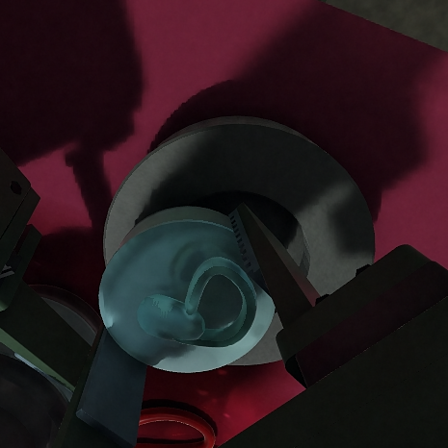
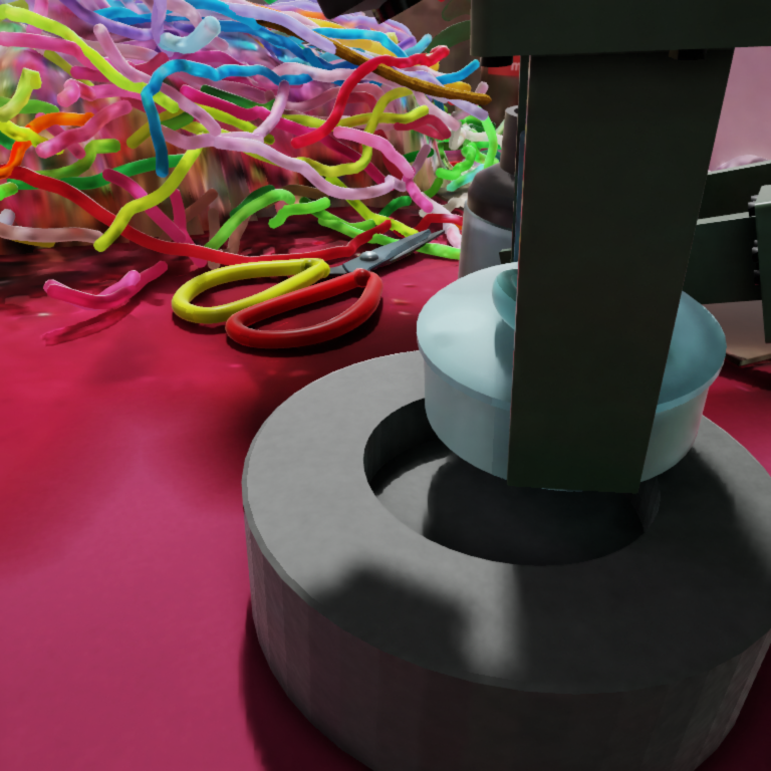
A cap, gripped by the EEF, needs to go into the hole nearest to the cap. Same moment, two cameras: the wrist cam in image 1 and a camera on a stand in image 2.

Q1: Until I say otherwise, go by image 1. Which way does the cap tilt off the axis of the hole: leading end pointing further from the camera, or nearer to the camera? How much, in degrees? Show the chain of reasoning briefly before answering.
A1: If it were straight, the cap would be seen about 31° from end-on
It's seen about 30° from end-on
Its rear end leans 31 - 30 = 1° nearer to the camera, so its leading end points further from the camera
=> 1° further
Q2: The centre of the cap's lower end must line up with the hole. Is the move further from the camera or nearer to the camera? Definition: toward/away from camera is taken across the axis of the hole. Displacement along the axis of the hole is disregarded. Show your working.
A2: Image 1: leading end at (187, 274), hole at (233, 261)
Image 2: leading end at (556, 403), hole at (508, 461)
Let g be the gap along the axis, d the offset away from image 1's camera, and s the offset to the right in image 1
s ≈ -19.4 mm
In image 1 it looks 5.7 mm out along the axis: 0.48 g + 0.87 d + 0.11 s = 5.7
In image 2 it looks 15.8 mm out along the axis: 0.82 g + 0.39 d - 0.42 s = 15.8
Solving: g = 6.8 mm, d = 5.2 mm
=> nearer
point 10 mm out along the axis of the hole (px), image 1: (233, 273)
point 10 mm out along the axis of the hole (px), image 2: (513, 424)
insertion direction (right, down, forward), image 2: [-0.03, 0.87, 0.49]
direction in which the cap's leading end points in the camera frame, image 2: [0.05, 0.83, 0.56]
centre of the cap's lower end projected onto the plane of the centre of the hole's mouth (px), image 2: (551, 427)
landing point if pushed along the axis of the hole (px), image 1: (189, 266)
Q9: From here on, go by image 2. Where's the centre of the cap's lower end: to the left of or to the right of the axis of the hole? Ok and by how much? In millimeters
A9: 8.8 mm right
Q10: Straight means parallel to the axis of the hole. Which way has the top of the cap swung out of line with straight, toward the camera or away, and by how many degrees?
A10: Toward the camera, 6°
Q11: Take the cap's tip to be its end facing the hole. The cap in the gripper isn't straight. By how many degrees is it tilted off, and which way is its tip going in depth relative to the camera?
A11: 6°, tip away from the camera
